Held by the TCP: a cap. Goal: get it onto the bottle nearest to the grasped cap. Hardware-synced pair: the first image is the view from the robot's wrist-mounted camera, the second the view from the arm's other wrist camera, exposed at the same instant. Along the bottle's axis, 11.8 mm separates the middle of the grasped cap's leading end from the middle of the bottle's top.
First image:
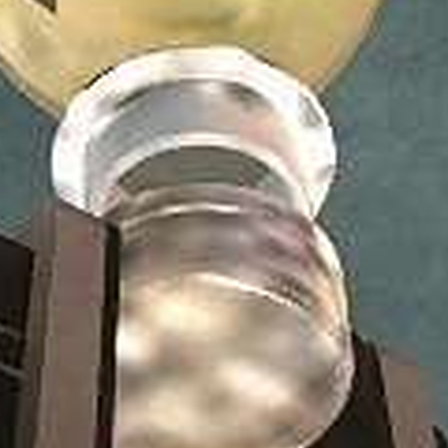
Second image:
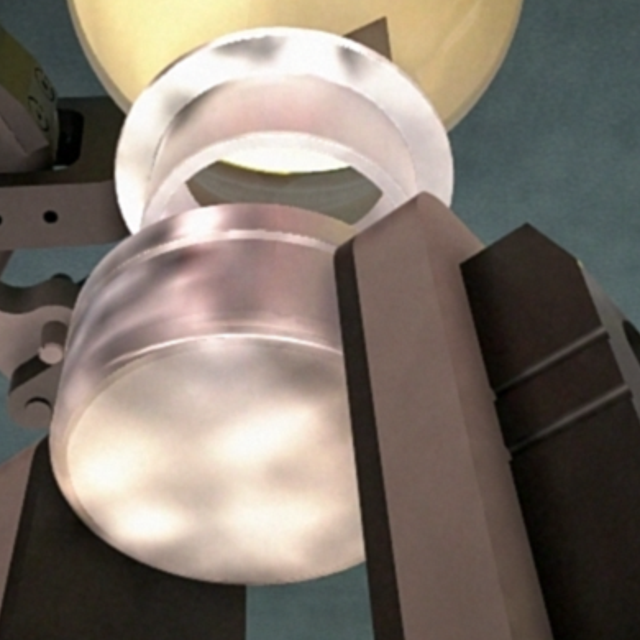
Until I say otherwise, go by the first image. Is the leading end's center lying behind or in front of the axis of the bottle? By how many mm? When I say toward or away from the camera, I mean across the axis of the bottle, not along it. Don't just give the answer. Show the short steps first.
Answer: The first image: leading end at [201, 292], bottle at [198, 229]
The second image: leading end at [255, 349], bottle at [281, 258]
Let g be the gap along the axis, d the offset away from the first image's camera, and s the offset to the right in the first image
s ≈ -0.4 mm
In the first image it looks 6.2 mm out along the axis: 0.64 g + 0.77 d = 6.2
In the second image it looks -1.8 mm across the axis (right is positive): 0.98 d + 0.21 s = -1.8
Solving: g = 11.8 mm, d = -1.8 mm
Final answer: 1.8 mm in front
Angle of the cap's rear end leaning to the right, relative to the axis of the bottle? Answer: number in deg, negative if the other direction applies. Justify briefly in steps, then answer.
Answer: Leading end at [201, 292]
10 mm back along its center line: [205, 365]
If it were straight, that would be at [208, 364]
The difference has a component of 2.5 px to the left
At about 10.68 px/mm, that's 2.5 / 10.68 = 0.2 mm
Its rear end leans asin(0.2 / 10) = 1° that way, so its leading end points to the right
Final answer: -1
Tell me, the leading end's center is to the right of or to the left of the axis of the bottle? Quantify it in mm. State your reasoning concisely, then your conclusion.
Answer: Leading end at [201, 292], bottle at [198, 229]
Gap along the axis ≈ 11.8 mm
Pushed straight on, it lands at [193, 216]
Its miss has a component of 3.5 px to the left
Scale that way ≈ 9.39 px/mm
Offset = 3.5 / 9.39 = 0.4 mm
Final answer: 0.4 mm left
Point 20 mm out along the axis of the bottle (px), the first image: [212, 364]
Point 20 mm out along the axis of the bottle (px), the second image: [275, 427]
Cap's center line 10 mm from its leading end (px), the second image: [249, 448]
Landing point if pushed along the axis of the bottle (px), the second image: [260, 257]
